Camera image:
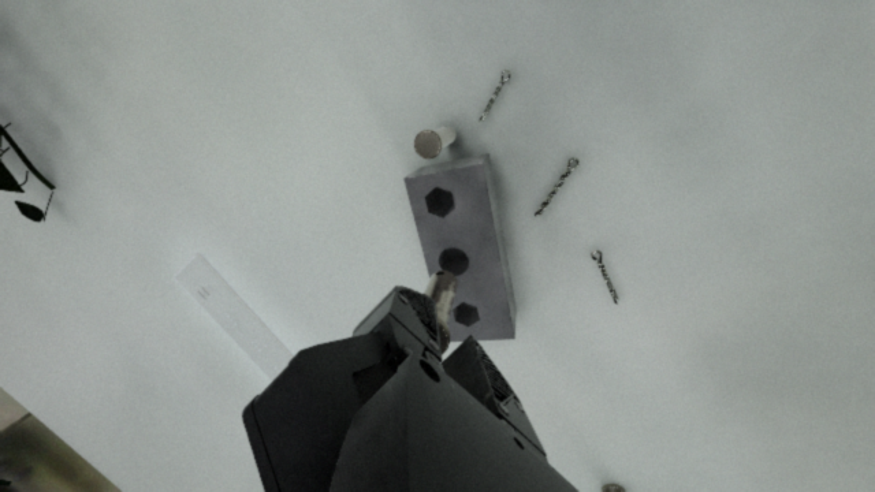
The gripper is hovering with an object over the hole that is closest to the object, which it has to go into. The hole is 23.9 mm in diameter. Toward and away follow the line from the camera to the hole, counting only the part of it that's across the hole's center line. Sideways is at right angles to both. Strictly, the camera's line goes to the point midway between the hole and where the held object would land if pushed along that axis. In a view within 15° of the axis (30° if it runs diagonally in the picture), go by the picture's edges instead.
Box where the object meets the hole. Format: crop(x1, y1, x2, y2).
crop(370, 200, 510, 340)
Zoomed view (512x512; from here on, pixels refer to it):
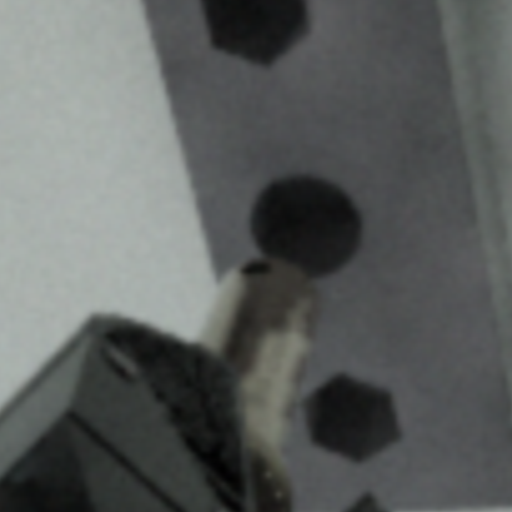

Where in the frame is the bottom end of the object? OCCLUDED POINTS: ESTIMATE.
(269, 304)

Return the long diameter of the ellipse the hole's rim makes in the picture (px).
113 px

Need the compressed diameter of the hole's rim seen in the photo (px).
99 px

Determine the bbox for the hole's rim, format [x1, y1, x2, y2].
[250, 175, 361, 276]

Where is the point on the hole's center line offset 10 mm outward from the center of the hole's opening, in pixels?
(296, 247)

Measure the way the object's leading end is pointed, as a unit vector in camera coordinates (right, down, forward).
[0.18, -0.34, 0.92]

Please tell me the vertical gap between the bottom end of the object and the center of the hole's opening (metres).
0.0372 m

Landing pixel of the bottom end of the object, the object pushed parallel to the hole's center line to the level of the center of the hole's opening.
(307, 220)

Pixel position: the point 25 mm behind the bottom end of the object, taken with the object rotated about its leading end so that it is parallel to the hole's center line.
(237, 375)
